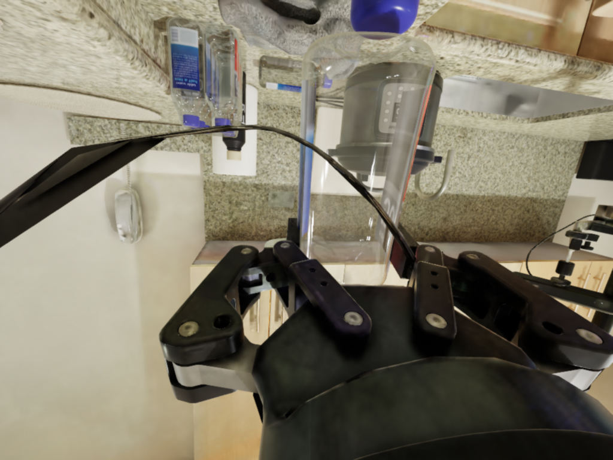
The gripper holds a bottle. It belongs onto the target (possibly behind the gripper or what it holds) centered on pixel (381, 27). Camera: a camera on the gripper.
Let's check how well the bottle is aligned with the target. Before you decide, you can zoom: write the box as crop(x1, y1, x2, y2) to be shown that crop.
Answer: crop(210, 0, 530, 320)
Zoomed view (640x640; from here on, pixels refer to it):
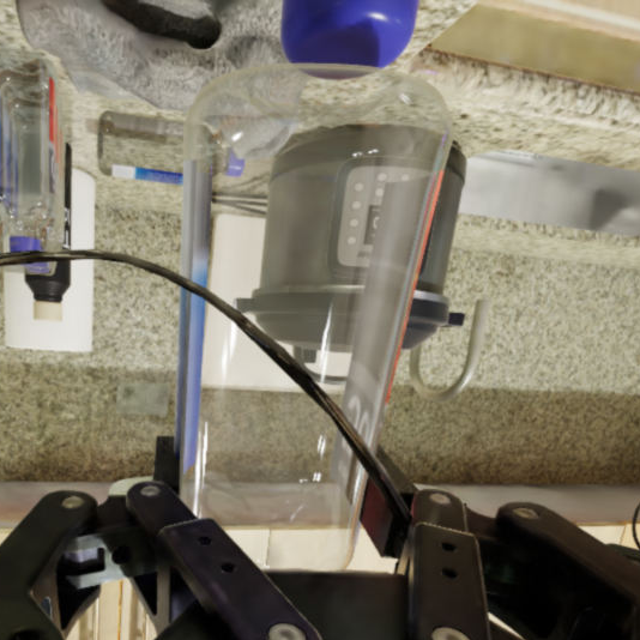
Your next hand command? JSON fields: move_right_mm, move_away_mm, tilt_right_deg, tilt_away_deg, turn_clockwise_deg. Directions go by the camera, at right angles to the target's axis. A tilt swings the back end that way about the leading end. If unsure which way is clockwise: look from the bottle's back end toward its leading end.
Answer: {"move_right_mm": 5.7, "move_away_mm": -0.6, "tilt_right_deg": 1, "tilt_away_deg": -13, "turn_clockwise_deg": 0}
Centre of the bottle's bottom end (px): [315, 87]
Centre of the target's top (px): [343, 55]
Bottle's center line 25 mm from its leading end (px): [300, 202]
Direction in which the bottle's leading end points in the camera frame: [0.05, -0.89, -0.45]
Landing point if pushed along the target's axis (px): [318, 57]
